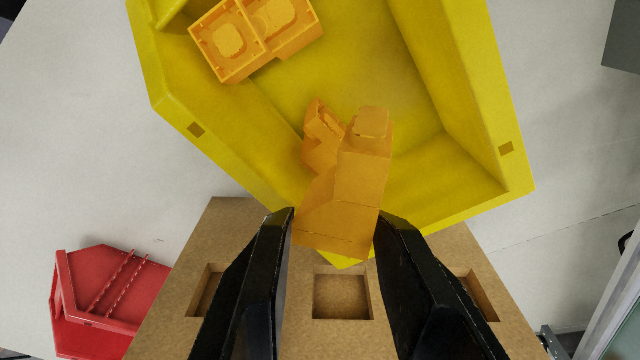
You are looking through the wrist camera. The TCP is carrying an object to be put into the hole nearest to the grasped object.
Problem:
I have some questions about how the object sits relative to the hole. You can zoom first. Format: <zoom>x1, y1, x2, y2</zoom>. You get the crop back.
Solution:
<zoom>160, 30, 490, 360</zoom>
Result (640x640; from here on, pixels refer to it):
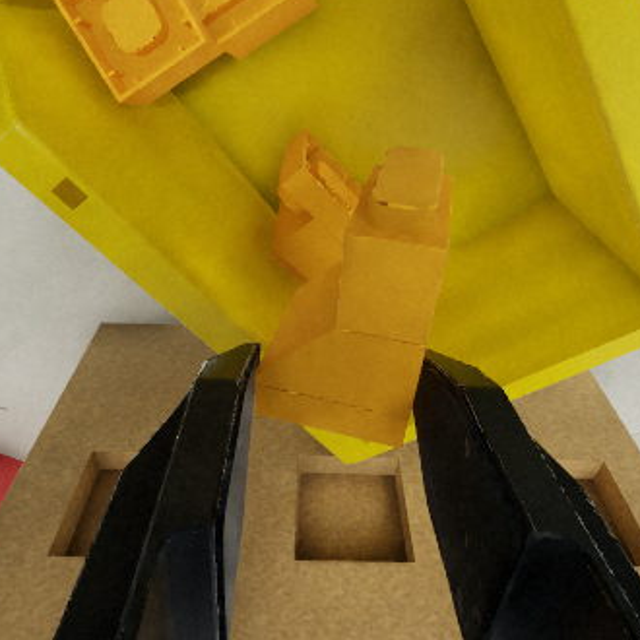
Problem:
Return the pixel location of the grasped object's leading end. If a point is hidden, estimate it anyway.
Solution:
(342, 378)
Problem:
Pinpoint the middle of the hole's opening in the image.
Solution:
(350, 503)
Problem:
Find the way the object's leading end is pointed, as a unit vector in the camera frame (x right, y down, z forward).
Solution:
[-0.03, 0.81, 0.59]
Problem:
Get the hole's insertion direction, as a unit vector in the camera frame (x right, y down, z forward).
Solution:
[-0.01, 0.80, 0.60]
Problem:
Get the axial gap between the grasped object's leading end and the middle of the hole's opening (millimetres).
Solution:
69
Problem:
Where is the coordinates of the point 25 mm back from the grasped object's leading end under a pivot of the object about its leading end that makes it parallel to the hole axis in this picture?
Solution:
(348, 290)
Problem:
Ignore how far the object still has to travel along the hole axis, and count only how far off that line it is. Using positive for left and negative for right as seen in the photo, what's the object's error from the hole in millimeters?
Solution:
+6 mm
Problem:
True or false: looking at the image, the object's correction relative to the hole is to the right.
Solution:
True
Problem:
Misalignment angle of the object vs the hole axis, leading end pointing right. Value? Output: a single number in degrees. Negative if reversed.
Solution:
-1
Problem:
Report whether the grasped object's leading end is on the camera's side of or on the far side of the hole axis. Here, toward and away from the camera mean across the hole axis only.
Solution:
Camera's side
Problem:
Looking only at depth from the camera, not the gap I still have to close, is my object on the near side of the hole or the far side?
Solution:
It's on the near side.
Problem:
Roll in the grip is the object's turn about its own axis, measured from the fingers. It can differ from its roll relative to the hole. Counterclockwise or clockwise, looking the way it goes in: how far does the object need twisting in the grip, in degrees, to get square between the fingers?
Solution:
counterclockwise, 16 degrees
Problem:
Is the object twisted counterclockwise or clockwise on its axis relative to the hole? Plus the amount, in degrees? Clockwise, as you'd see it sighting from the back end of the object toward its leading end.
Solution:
14 degrees clockwise
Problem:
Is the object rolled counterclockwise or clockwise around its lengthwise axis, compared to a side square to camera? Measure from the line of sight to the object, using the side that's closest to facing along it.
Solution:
Clockwise
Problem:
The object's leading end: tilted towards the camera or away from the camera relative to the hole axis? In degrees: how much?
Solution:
1 degree towards
